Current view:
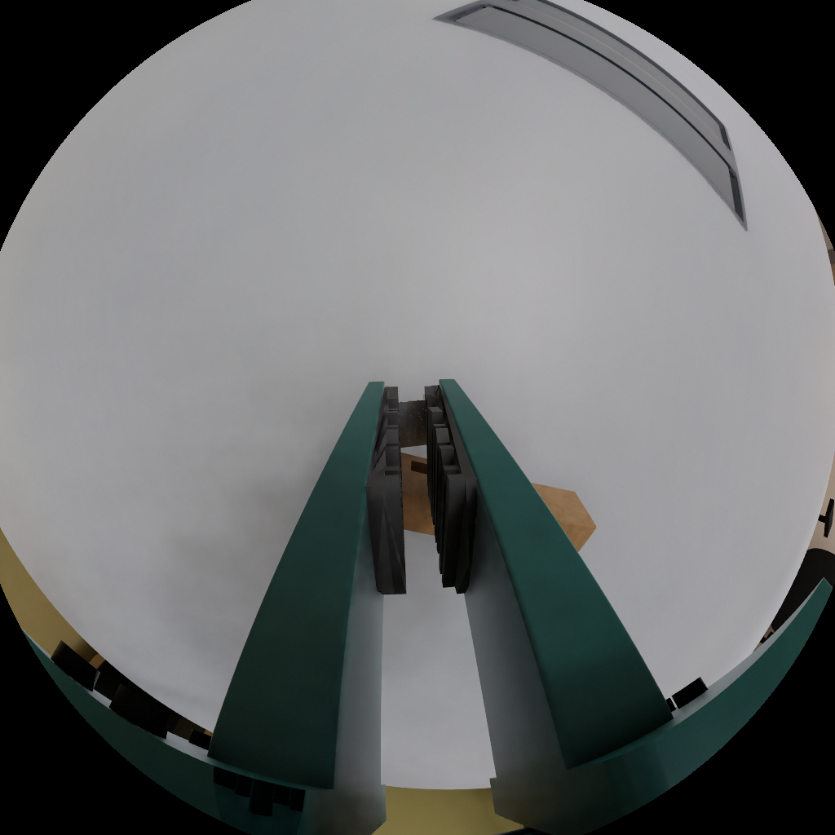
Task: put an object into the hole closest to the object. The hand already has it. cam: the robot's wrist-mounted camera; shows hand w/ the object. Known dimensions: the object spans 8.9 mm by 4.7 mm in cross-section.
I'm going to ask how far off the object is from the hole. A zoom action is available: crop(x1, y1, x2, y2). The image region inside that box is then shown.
crop(340, 370, 460, 490)
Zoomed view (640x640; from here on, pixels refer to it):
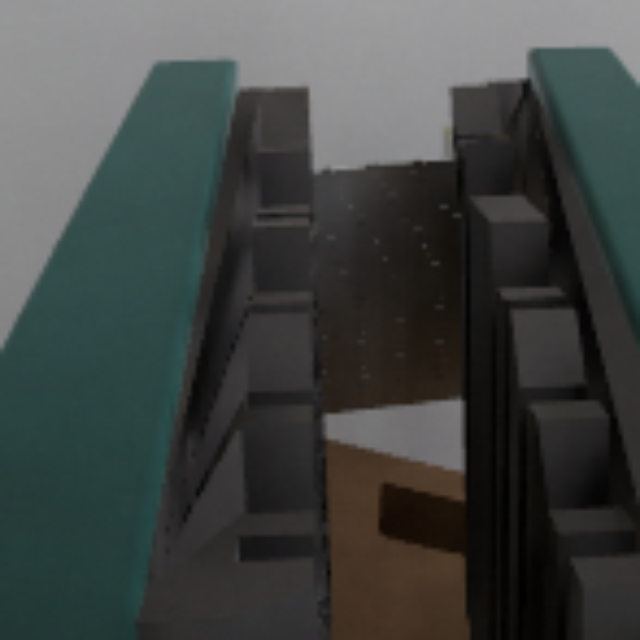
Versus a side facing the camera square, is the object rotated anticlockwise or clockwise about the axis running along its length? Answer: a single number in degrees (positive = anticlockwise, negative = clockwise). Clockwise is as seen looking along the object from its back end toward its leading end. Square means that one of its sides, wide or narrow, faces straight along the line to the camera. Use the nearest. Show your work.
Across its leading end, its midline runs from (297, 394) to (461, 376)
Square to the camera, that would run from (296, 388) to (463, 382)
So it's rolled about 10° anticlockwise
Answer: 10
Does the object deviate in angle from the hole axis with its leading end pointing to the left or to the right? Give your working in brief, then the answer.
Leading end at (379, 385)
10 mm back along its center line: (374, 213)
If it were straight, that would be at (431, 218)
The difference has a component of 55.5 px to the left
At about 19.71 px/mm, that's 55.5 / 19.71 = 2.8 mm
Its back end leans asin(2.8 / 10) = 16° that way, so its leading end points to the right
Answer: Right
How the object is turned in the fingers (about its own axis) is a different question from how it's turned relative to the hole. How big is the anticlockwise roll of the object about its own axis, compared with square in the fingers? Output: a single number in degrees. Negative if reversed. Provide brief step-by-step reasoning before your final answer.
Across its leading end, its midline runs from (297, 394) to (461, 376)
Square in the fingers, that would run from (296, 388) to (463, 382)
So it's rolled about 9° anticlockwise
Answer: 9
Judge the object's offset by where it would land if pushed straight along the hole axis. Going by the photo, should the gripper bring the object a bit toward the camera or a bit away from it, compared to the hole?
A bit away from the camera, 1.8 mm.
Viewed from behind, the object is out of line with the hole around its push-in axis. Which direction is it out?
Counterclockwise
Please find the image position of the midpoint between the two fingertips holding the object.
(389, 296)
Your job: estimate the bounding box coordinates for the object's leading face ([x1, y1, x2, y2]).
[291, 355, 471, 416]
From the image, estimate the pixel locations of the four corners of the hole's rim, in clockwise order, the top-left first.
(381, 481), (544, 520), (549, 575), (378, 535)
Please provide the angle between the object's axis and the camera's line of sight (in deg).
61
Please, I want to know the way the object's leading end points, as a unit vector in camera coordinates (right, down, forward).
[0.02, 0.91, 0.42]
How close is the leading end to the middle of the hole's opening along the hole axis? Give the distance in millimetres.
7.9 mm
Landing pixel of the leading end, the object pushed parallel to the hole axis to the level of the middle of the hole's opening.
(342, 505)
